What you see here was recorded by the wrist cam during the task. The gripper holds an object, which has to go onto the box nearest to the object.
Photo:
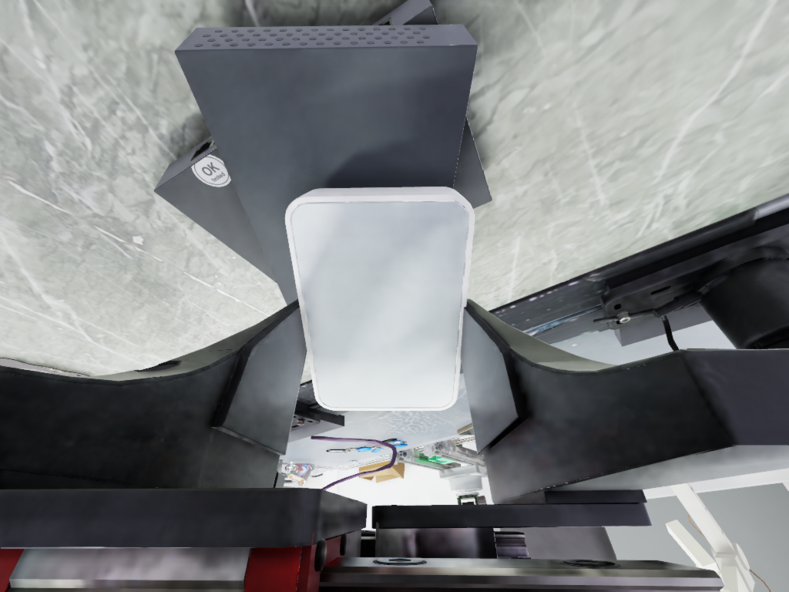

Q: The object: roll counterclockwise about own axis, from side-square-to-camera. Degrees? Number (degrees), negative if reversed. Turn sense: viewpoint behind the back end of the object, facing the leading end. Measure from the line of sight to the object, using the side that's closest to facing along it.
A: 7
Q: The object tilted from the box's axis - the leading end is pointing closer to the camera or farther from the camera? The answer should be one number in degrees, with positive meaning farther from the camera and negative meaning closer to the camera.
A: 26
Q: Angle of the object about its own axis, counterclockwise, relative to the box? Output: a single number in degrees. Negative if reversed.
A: 1
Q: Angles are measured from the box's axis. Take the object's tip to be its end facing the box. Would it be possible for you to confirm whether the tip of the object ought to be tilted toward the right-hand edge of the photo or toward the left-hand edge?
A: It ought to be tilted toward the left-hand edge.
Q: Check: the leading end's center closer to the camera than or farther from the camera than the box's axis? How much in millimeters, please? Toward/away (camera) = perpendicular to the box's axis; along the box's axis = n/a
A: 10.3 mm farther
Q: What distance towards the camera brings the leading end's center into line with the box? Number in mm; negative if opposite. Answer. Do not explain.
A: 10.3
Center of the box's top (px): (353, 233)
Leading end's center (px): (385, 297)
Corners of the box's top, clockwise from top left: (171, 49), (480, 44), (431, 312), (293, 321)
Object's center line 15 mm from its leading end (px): (383, 312)
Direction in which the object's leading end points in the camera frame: [0.02, -0.45, 0.89]
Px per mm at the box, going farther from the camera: 1.5
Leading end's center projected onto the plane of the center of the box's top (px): (381, 246)
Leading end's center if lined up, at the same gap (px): (353, 285)
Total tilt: 27°
